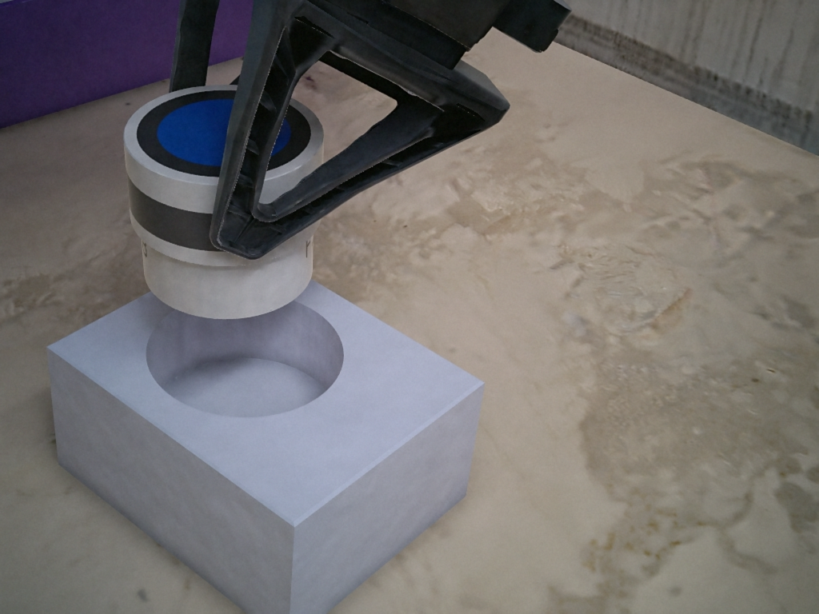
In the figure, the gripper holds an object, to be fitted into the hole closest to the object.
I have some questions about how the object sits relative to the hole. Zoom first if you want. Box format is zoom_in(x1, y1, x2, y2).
zoom_in(40, 110, 440, 510)
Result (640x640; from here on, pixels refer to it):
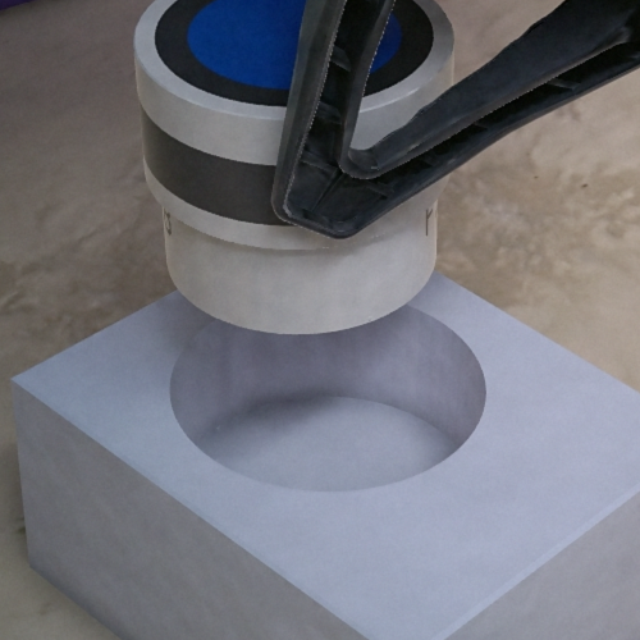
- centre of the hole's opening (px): (329, 385)
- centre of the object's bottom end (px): (302, 253)
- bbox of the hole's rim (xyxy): [169, 290, 485, 491]
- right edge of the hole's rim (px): (486, 386)
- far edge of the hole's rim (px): (330, 290)
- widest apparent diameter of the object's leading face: 269 px
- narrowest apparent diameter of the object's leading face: 156 px
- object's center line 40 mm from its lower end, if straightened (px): (304, 65)
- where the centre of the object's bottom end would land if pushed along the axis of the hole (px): (301, 369)
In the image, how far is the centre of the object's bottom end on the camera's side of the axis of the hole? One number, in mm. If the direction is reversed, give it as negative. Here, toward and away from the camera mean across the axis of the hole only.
-4.8
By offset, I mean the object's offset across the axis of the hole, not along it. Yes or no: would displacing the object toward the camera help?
Yes
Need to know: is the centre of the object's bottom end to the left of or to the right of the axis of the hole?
left
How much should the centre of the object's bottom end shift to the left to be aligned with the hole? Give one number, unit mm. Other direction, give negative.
-5.3
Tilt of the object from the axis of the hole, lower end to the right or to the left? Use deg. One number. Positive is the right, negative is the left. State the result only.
2
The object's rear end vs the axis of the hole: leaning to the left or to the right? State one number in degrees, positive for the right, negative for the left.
-2
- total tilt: 2°
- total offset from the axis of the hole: 7.2 mm
